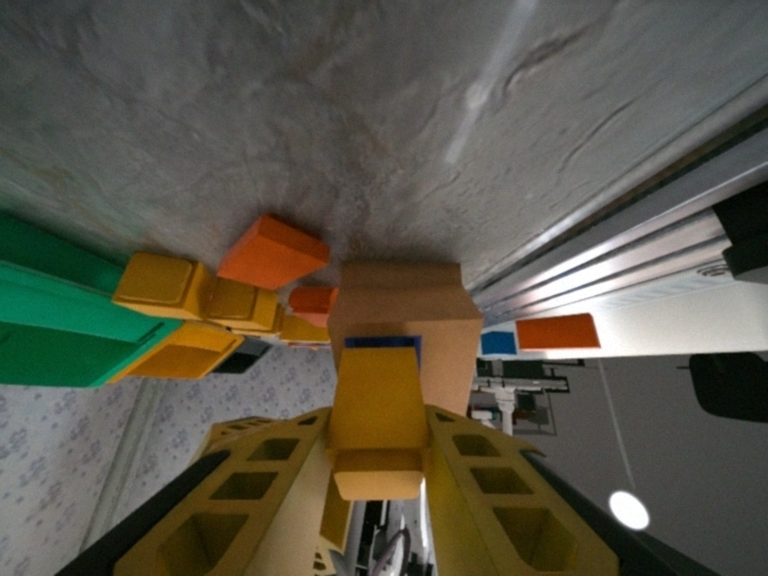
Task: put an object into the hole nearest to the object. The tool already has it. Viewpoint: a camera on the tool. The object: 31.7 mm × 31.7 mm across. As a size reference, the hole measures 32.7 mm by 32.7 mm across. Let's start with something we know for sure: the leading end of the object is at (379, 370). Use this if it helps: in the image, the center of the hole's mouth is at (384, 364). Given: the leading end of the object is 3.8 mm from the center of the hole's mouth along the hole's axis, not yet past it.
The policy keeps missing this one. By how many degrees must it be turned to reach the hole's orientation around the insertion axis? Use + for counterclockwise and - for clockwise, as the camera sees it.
2°

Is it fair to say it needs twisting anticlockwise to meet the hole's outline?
Yes

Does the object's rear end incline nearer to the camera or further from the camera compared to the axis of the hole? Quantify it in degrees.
6 degrees further

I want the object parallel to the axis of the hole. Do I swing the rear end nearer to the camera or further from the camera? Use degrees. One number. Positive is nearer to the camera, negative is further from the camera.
+6

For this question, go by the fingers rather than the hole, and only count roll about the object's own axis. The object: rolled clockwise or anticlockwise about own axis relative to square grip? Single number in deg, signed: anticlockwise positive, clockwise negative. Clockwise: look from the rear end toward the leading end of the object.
+1

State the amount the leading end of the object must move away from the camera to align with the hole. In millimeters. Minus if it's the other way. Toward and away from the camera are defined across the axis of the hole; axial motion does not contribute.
+0.1

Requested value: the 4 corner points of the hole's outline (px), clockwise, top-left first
(347, 339), (418, 337), (417, 386), (355, 388)

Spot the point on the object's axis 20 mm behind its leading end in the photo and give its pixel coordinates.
(379, 412)

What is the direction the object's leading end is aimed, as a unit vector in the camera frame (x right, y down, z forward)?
[-0.01, -0.55, 0.83]

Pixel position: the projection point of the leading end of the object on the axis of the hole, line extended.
(384, 370)

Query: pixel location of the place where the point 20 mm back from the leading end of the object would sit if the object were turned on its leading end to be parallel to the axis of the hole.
(378, 409)

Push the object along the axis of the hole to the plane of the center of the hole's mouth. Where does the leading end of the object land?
(379, 364)

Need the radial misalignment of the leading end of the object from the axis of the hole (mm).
2.3

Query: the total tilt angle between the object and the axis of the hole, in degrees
6
